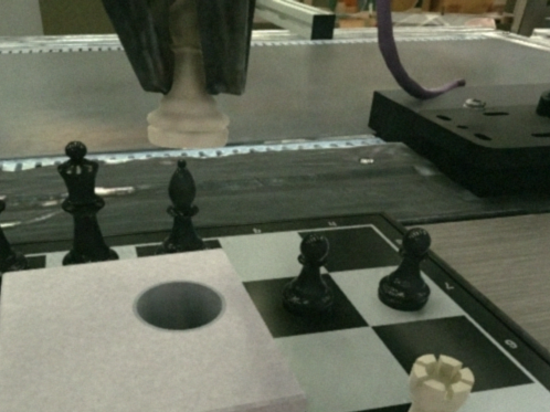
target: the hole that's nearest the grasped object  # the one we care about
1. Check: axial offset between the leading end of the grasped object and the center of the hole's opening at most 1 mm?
No
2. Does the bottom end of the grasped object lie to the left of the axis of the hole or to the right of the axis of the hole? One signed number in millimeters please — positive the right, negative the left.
2.4
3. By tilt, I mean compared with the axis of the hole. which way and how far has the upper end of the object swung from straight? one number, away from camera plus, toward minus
+9.6°
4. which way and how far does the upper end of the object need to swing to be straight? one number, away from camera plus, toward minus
-9.6°
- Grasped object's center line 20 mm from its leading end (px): (190, 27)
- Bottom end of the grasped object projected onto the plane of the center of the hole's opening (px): (189, 280)
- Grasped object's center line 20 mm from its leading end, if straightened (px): (186, 28)
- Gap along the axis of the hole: 31.9 mm
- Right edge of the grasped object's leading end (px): (227, 144)
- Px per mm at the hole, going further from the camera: 2.6
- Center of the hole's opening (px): (179, 304)
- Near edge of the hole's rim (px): (179, 330)
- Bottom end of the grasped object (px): (187, 143)
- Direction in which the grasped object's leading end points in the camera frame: [-0.04, 0.90, 0.44]
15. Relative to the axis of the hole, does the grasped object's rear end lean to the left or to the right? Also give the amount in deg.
Right, 2.2°
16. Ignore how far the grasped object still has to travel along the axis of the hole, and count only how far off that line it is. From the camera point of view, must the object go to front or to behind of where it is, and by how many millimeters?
To front, 9.6 mm
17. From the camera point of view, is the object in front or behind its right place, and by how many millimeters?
Behind, 9.6 mm
